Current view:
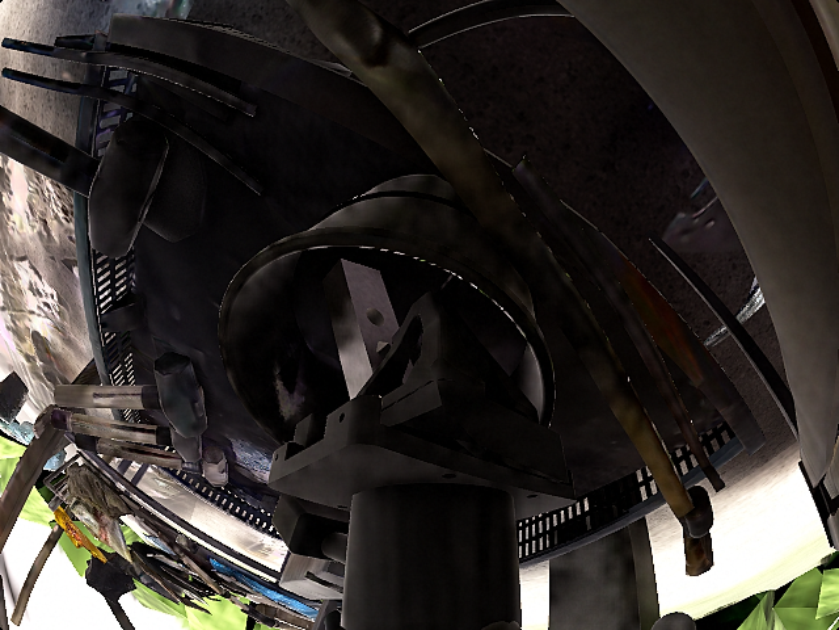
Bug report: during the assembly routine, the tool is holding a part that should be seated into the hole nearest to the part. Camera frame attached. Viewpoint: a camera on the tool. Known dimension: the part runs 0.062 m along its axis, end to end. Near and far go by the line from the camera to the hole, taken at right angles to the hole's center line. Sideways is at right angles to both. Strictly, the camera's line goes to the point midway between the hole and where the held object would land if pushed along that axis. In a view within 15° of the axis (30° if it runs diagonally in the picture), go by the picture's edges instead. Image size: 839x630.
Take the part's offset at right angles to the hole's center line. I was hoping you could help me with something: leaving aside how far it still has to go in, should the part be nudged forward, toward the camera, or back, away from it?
forward
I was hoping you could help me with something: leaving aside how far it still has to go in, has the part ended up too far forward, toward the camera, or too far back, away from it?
back
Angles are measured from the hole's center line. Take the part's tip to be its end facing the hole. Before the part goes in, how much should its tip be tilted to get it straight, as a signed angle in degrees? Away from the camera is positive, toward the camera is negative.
+12°
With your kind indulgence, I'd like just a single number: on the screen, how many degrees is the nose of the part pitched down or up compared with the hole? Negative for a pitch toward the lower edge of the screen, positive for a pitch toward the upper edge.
-9°
